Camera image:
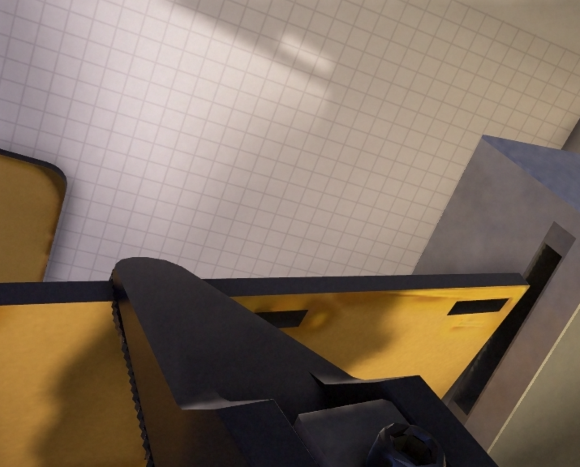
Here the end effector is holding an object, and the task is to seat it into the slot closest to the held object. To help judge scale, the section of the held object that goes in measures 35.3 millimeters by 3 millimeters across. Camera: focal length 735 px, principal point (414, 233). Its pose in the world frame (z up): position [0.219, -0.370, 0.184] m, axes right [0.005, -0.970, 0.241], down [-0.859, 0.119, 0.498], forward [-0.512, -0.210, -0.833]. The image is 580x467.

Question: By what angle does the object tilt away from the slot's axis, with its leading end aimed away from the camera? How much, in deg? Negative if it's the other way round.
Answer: -2
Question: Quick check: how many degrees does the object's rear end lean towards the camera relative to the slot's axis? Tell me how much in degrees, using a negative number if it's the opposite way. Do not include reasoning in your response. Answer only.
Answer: -2
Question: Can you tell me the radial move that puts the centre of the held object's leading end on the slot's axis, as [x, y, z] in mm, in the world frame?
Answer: [4.0, -2.9, 2.0]
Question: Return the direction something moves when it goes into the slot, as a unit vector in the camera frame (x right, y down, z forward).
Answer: [0.70, 0.03, 0.71]
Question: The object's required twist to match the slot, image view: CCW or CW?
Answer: CCW
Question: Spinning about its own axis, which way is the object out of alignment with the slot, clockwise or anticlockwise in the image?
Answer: It's out clockwise.
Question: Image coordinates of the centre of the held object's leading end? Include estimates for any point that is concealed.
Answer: (473, 346)
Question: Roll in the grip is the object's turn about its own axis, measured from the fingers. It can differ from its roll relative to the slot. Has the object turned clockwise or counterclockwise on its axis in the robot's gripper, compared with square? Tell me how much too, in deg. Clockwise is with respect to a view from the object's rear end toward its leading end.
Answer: clockwise, 9 degrees
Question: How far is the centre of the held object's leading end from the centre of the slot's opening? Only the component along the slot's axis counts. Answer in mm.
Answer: 3.1 mm
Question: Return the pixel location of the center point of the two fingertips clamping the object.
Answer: (101, 379)
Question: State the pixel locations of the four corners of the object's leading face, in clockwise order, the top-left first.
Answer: (522, 272), (532, 285), (430, 412), (422, 400)
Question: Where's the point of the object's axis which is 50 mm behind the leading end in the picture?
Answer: (227, 377)
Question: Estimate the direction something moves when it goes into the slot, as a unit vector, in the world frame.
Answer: [-0.39, -0.83, -0.41]
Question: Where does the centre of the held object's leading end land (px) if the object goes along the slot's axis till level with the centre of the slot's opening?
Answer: (484, 345)
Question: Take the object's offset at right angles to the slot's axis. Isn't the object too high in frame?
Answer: No
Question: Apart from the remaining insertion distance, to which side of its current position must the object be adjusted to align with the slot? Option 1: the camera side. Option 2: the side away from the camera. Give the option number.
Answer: 1
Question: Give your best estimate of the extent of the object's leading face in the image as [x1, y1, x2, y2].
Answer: [422, 272, 532, 412]
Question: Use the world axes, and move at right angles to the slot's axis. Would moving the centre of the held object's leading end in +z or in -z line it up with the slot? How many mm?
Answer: +z, 2.0 mm
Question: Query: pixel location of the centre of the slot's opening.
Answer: (504, 332)
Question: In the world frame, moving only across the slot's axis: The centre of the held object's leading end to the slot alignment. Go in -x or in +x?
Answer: +x
